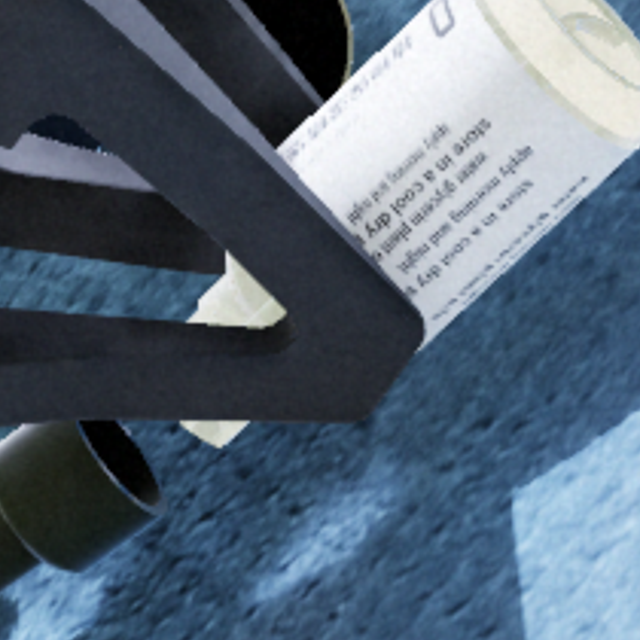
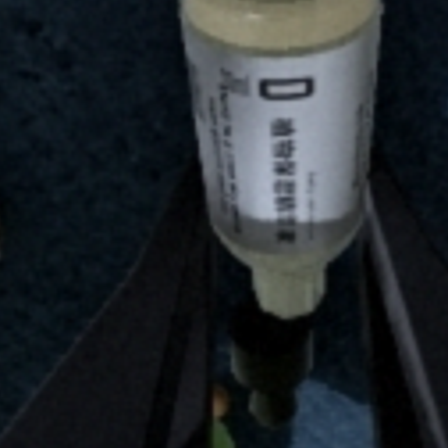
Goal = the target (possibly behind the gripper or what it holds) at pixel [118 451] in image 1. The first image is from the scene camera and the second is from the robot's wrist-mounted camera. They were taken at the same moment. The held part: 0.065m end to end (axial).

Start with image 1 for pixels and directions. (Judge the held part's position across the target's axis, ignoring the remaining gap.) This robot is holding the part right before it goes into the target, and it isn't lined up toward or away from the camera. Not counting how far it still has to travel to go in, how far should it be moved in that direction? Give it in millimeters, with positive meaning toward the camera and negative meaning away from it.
-5.0 mm
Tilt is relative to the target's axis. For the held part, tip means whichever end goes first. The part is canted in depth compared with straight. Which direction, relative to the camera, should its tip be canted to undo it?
Toward the camera
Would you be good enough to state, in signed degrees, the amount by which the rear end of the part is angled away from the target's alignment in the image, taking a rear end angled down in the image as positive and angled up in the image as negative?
-6°
